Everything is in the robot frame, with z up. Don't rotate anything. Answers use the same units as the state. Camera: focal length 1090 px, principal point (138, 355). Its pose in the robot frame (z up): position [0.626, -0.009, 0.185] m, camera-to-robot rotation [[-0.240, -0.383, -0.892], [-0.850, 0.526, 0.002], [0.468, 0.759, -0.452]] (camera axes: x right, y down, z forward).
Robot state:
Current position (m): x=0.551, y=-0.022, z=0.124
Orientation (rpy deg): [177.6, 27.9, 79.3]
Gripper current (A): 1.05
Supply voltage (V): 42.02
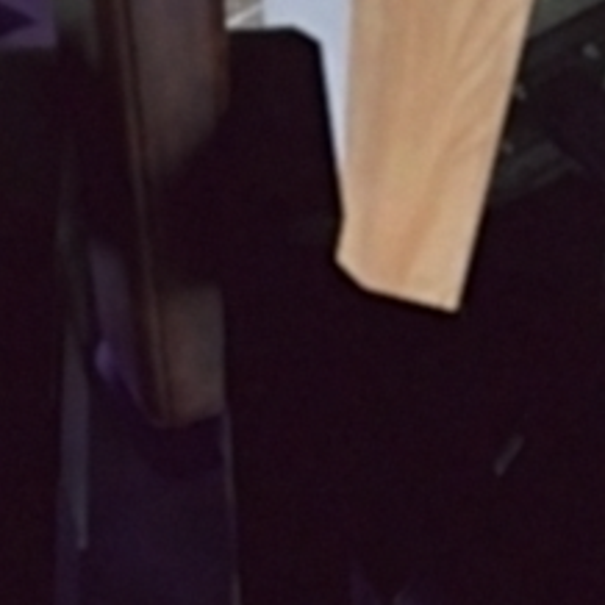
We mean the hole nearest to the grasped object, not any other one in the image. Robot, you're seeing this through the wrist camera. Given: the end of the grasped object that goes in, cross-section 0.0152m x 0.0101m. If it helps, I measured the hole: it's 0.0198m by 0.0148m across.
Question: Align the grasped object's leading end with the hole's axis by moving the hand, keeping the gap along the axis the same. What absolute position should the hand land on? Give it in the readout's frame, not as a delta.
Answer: x=0.551, y=-0.024, z=0.124
